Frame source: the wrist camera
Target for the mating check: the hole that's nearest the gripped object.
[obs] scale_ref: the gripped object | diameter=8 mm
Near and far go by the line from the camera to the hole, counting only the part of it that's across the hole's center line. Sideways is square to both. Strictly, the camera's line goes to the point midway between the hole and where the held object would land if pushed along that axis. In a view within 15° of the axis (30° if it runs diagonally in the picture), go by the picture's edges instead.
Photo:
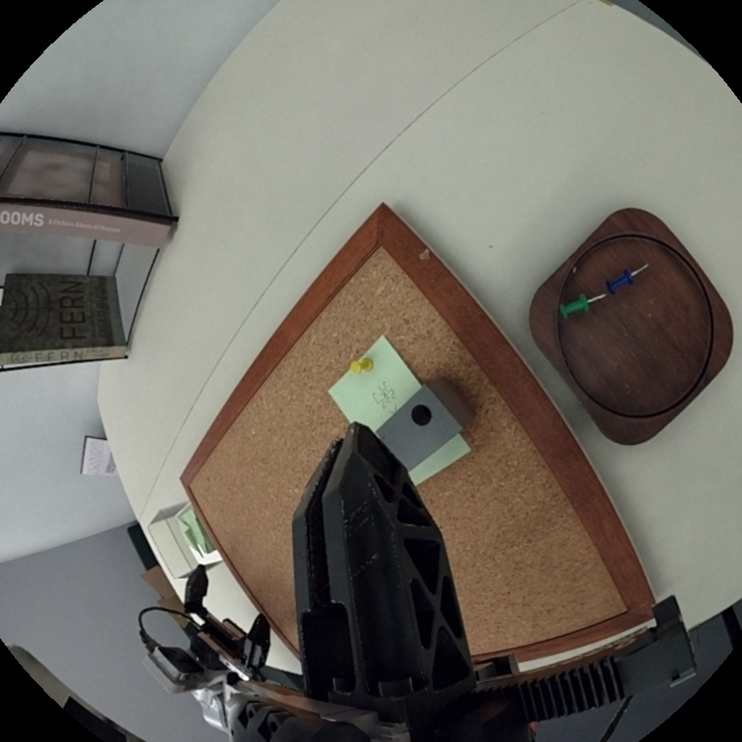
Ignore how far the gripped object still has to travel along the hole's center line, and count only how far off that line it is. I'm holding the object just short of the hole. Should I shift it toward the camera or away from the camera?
I should shift it toward the camera.
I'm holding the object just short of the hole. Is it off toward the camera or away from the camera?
It's off away from the camera.
